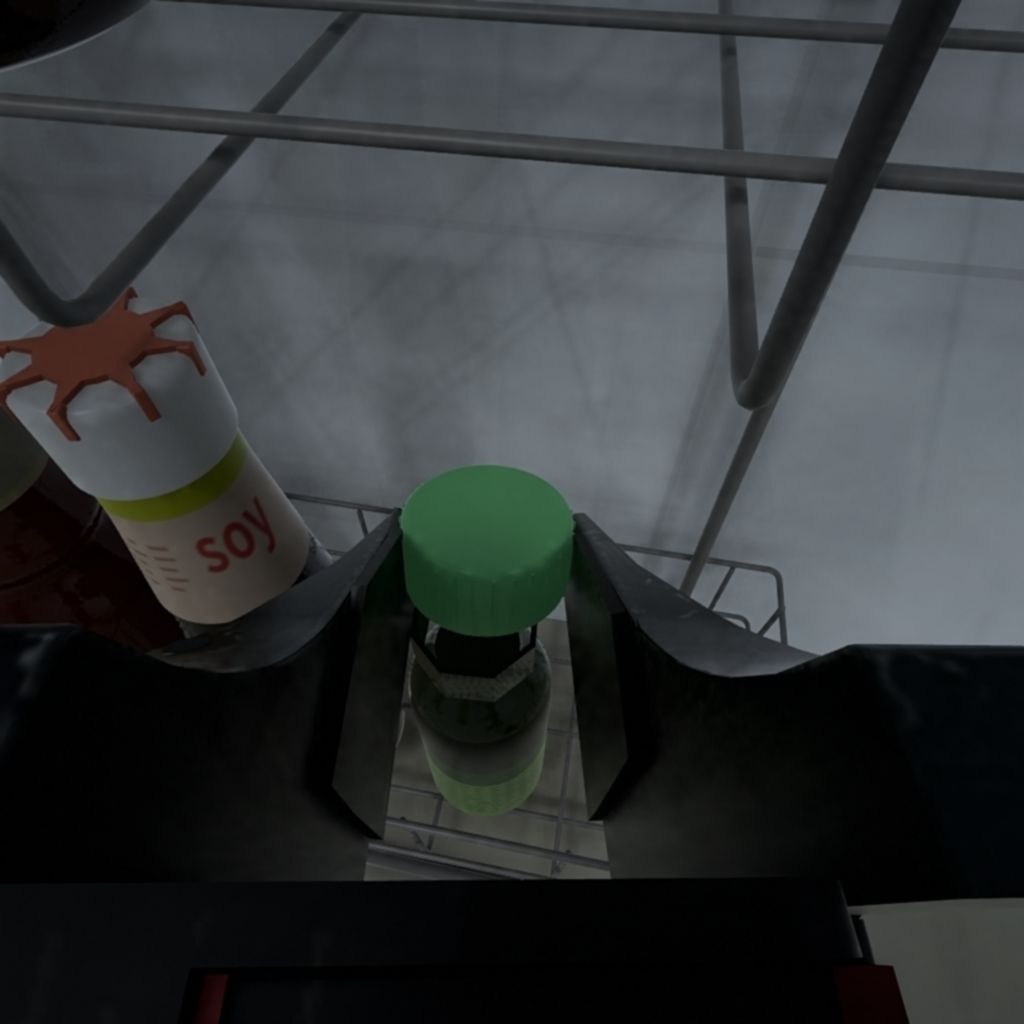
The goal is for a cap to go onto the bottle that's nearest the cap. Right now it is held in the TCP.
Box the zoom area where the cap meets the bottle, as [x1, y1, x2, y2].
[330, 440, 630, 740]
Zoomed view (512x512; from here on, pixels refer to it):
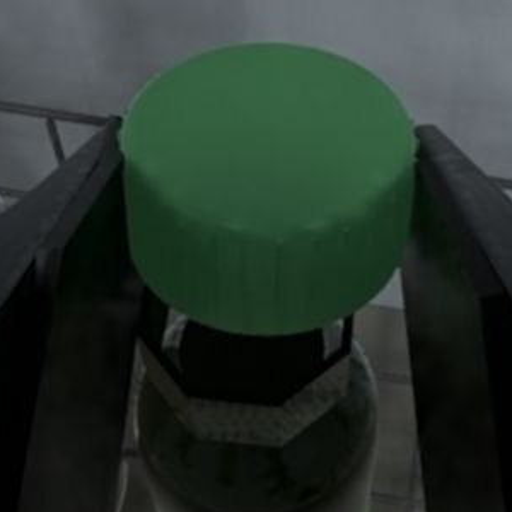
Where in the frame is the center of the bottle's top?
[249, 300]
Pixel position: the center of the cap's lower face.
[267, 227]
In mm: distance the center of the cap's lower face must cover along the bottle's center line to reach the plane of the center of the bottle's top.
9.8 mm
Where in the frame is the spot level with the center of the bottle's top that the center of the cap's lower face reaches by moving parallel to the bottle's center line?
[269, 263]
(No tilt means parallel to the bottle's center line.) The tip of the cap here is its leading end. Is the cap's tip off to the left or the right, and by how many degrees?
The left, 3°
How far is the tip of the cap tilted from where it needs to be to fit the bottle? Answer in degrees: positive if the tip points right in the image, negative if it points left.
-3°
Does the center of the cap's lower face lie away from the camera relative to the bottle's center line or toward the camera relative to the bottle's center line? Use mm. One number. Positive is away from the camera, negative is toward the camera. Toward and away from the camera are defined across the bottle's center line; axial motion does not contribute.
5.4
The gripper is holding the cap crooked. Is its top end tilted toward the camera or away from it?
away
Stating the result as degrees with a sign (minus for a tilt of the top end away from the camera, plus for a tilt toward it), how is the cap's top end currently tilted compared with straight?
-13°
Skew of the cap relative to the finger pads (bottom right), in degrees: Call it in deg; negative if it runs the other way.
0
